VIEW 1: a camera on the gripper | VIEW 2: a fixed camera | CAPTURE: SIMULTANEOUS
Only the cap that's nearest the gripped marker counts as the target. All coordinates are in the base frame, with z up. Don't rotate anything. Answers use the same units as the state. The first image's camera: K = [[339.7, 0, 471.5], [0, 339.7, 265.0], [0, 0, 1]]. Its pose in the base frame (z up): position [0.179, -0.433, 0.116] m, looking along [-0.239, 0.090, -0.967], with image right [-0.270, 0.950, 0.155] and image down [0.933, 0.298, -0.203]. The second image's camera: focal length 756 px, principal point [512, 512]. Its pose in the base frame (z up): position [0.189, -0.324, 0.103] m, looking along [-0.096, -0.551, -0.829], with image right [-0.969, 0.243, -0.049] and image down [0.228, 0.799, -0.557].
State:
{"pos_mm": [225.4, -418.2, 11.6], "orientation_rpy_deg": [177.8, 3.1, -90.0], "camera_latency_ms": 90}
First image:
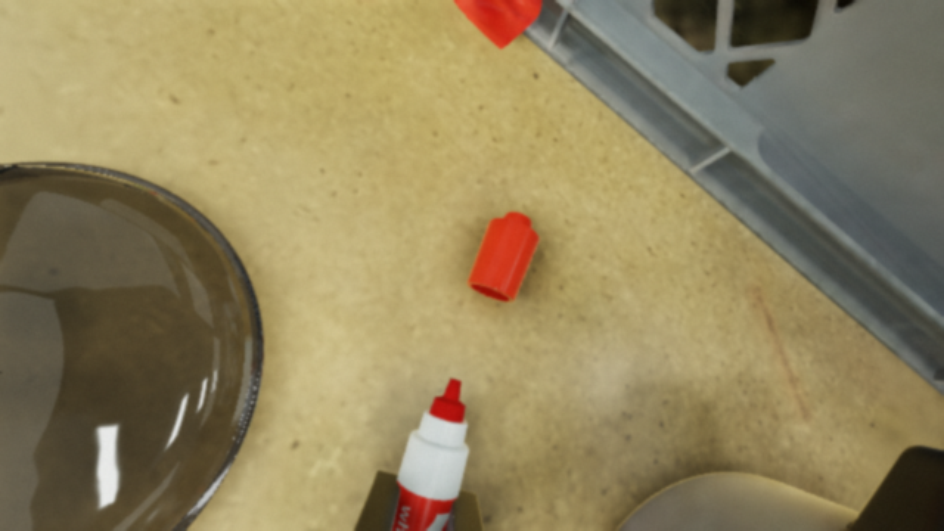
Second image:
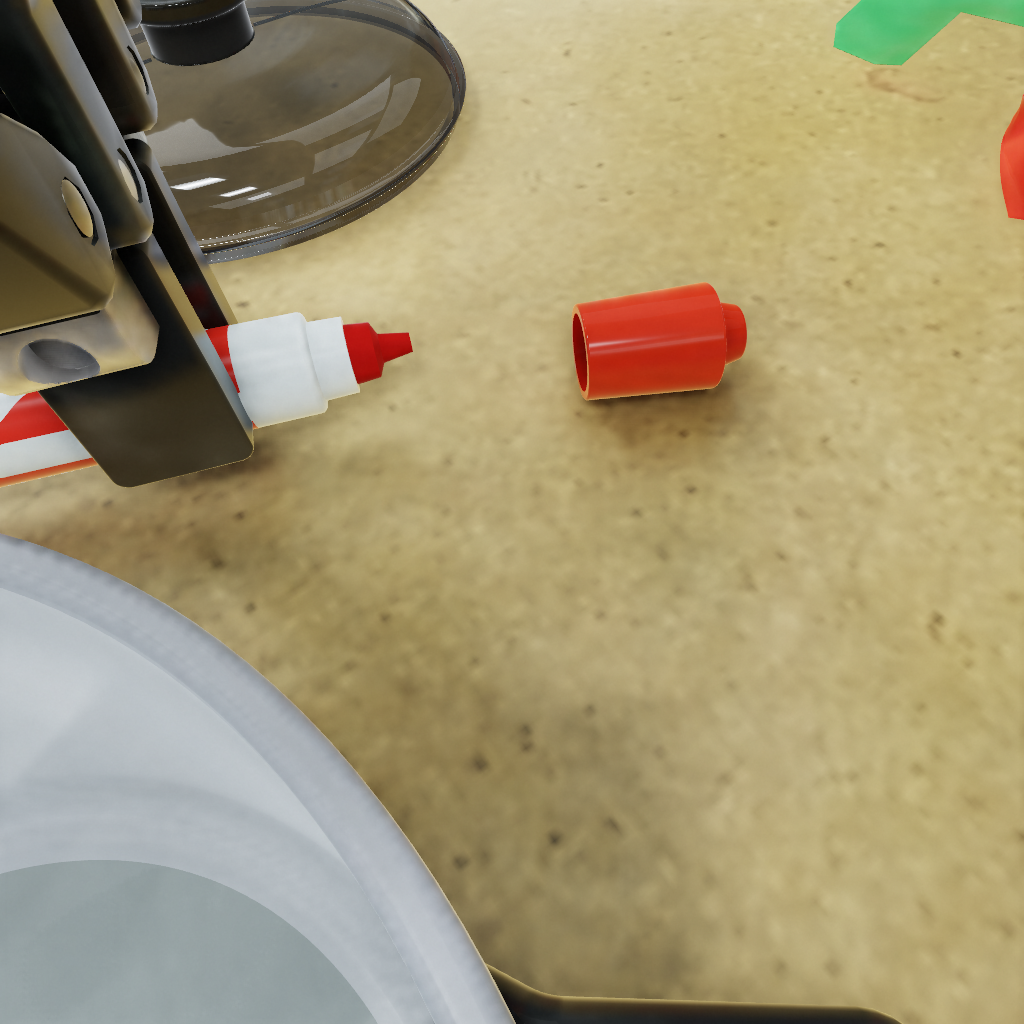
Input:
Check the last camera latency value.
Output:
90 ms
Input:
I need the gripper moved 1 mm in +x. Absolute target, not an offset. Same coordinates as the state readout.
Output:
[226.4, -418.2, 11.6]
